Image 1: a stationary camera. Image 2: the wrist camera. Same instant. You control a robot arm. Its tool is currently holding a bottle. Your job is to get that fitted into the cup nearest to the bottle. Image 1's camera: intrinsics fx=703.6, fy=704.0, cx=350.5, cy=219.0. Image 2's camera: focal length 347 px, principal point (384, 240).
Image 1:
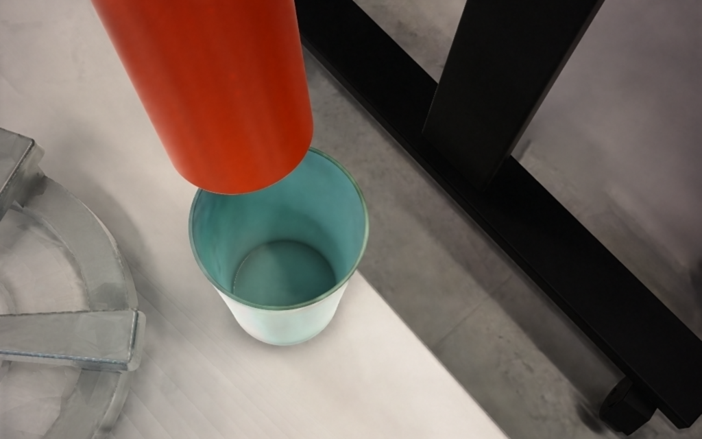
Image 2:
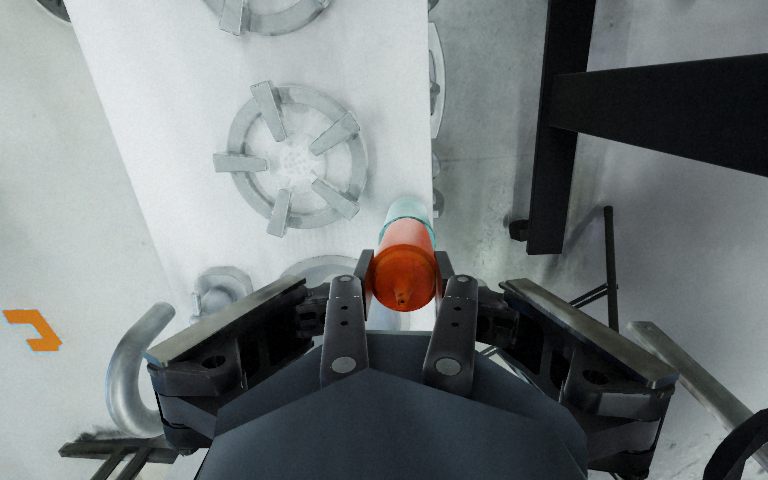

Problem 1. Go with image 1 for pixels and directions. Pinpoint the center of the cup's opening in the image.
(279, 221)

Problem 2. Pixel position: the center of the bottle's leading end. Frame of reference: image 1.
(240, 133)

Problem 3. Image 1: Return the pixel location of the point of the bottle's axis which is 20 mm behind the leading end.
(222, 75)

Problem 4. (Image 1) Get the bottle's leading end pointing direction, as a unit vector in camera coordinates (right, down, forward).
[0.06, 0.50, 0.87]

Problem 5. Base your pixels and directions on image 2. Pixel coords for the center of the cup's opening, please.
(406, 243)

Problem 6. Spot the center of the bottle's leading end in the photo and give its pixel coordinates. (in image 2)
(406, 240)

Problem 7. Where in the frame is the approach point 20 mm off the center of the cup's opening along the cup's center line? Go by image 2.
(406, 254)

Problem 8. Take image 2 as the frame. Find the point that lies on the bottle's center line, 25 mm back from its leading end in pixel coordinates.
(406, 249)

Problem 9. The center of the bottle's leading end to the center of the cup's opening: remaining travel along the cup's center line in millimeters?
26.7 mm

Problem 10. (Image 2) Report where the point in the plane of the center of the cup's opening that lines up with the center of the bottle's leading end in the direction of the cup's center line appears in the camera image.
(406, 227)

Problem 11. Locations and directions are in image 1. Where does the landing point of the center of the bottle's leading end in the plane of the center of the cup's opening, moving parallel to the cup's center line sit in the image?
(248, 181)

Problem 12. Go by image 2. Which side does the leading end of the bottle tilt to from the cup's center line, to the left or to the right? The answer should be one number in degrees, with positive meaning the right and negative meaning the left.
0.6

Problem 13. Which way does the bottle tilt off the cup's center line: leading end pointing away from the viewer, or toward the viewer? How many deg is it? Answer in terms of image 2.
10.9° away

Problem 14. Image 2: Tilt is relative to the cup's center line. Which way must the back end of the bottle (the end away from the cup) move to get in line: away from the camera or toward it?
Away from the camera

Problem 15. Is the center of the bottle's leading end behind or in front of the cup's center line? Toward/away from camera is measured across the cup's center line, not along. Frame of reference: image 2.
In front

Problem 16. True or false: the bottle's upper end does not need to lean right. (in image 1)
false
